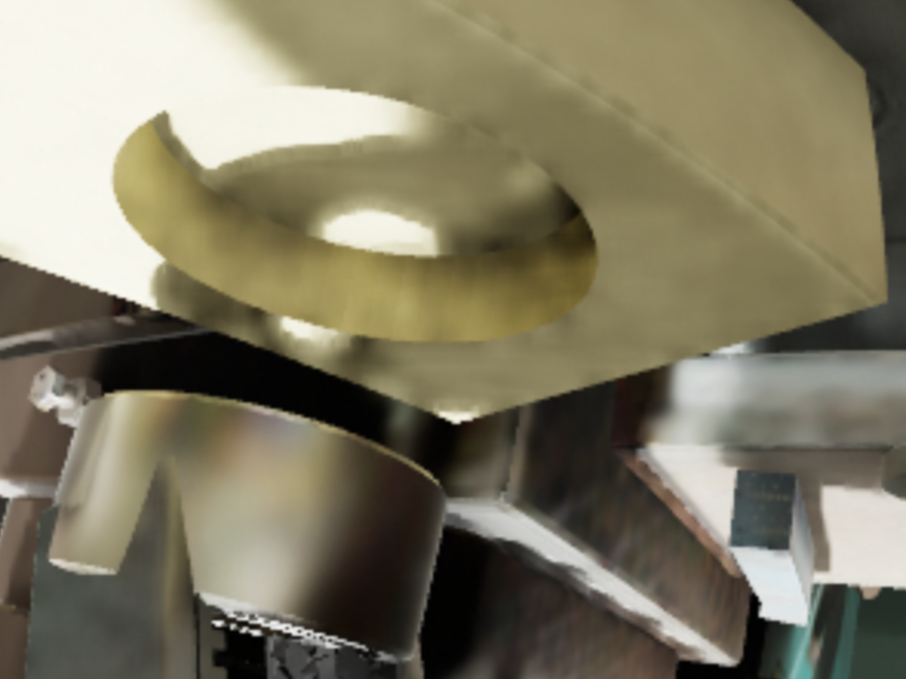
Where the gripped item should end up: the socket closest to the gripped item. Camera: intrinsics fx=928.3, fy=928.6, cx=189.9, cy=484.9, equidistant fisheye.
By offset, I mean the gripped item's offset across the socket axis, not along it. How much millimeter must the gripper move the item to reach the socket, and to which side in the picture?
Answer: 4 mm to the right
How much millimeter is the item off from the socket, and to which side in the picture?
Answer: 4 mm to the left
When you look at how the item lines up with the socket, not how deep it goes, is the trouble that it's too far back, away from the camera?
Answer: Yes
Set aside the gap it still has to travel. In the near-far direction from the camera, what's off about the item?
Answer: It's too far from the camera.
